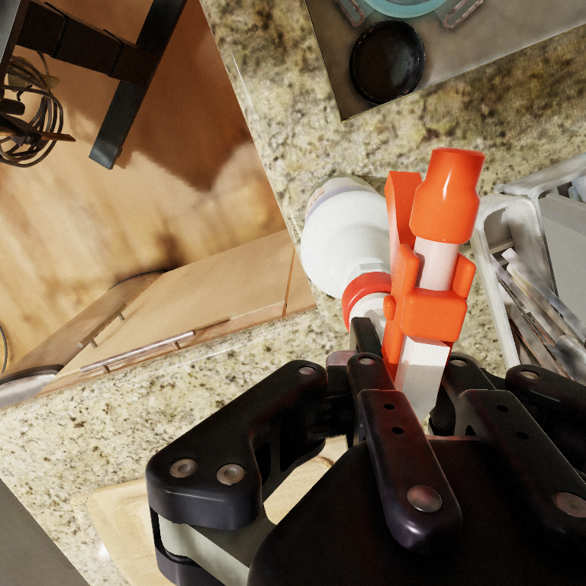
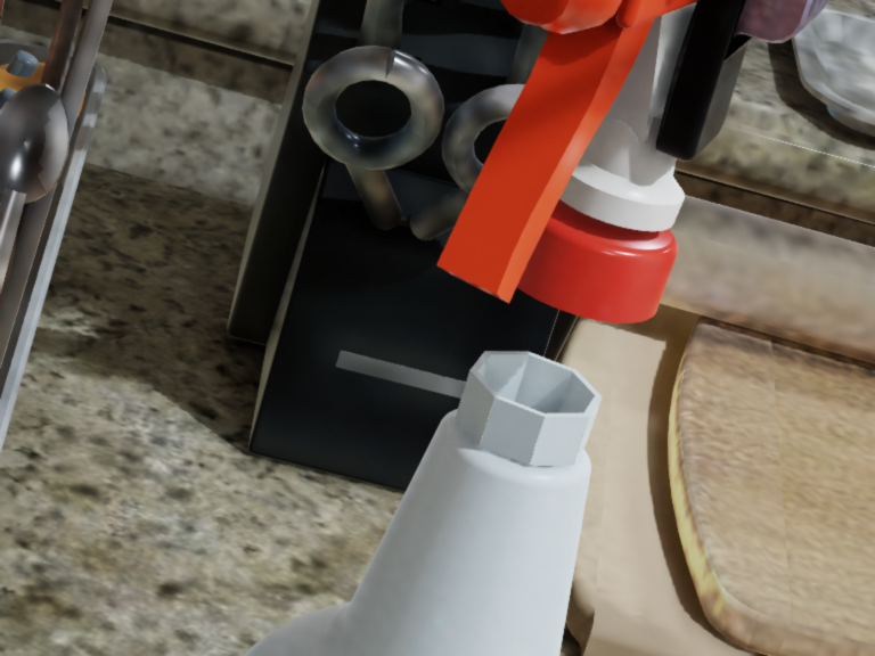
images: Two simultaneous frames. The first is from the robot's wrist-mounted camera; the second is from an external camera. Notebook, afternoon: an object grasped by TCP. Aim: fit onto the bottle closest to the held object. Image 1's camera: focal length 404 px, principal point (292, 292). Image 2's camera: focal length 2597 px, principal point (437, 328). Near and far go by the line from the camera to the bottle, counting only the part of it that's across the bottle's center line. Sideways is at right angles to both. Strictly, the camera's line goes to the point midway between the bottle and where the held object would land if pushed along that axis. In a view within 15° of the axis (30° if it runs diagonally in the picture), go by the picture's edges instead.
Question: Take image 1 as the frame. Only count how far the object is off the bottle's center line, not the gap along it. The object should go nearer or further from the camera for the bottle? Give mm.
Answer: Further, 5 mm.
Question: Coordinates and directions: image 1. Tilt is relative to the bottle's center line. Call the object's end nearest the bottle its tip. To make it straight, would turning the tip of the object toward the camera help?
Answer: No
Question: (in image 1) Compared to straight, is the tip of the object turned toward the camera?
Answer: Yes
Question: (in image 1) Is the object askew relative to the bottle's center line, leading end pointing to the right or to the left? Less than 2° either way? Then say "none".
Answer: none
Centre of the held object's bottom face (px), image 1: (374, 302)
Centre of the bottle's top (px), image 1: (371, 291)
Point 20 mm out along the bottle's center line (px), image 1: (376, 305)
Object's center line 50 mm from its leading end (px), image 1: (391, 358)
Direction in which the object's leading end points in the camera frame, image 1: [0.05, -0.41, 0.91]
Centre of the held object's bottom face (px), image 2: (576, 282)
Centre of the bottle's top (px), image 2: (536, 383)
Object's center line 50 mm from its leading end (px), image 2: (658, 46)
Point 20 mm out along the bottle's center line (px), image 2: (564, 296)
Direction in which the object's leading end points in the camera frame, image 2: [-0.29, 0.88, 0.38]
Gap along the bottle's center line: 25 mm
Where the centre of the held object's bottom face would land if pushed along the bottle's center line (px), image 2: (539, 394)
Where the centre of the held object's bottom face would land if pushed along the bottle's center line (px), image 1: (368, 284)
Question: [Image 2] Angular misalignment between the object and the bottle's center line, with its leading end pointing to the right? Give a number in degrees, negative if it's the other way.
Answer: -1
